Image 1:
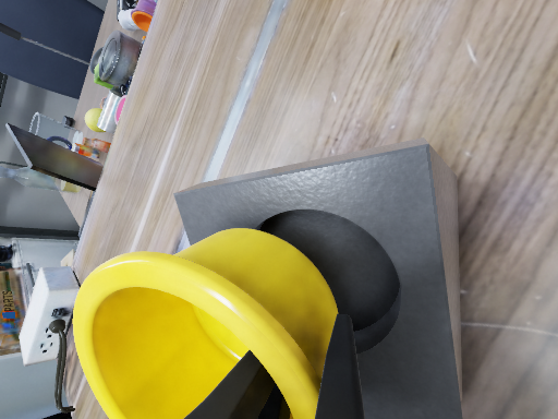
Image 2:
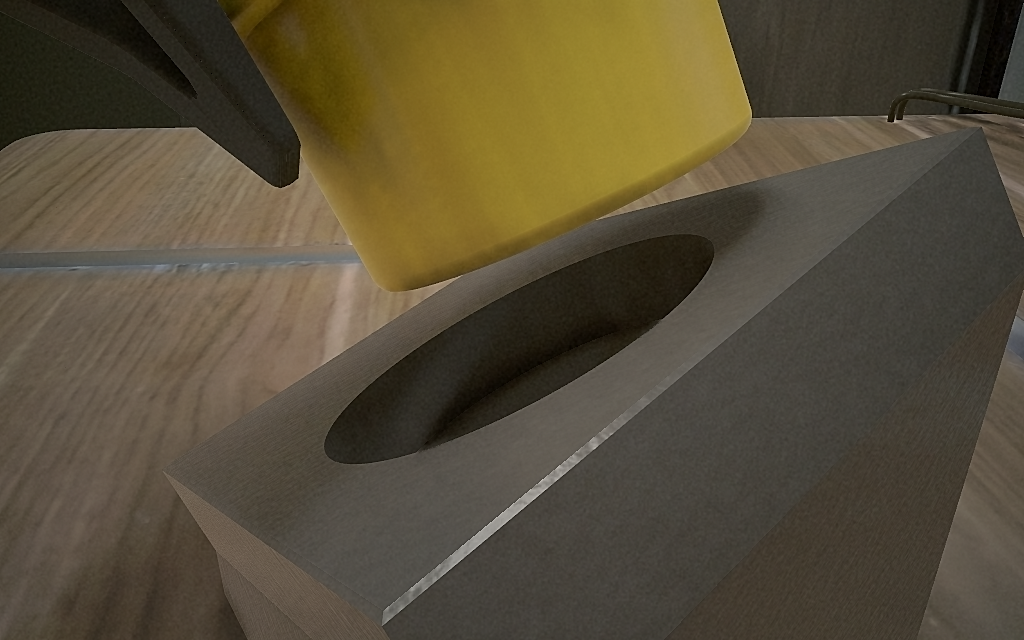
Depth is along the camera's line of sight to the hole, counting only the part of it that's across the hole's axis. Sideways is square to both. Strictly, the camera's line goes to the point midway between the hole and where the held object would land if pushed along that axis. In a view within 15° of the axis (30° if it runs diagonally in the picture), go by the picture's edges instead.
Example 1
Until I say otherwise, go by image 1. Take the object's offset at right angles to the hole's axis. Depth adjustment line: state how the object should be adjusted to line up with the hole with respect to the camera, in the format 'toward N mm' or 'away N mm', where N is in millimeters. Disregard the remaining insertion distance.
toward 11 mm
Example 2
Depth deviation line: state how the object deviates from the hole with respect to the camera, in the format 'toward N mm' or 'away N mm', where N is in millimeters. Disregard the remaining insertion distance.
away 11 mm
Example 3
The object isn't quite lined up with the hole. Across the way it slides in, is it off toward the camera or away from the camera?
away
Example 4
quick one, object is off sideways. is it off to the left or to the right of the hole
to the left
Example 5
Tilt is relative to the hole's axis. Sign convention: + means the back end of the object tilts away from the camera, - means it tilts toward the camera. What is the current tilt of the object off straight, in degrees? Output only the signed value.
+2
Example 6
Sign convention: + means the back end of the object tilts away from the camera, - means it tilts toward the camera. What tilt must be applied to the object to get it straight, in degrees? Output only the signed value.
-2
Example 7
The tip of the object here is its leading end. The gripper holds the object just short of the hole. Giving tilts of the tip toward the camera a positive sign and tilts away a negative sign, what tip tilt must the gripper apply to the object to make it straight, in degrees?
-2°
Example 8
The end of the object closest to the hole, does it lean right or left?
It leans right.
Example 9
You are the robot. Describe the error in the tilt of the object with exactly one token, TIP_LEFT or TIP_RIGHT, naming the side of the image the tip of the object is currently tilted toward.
TIP_RIGHT
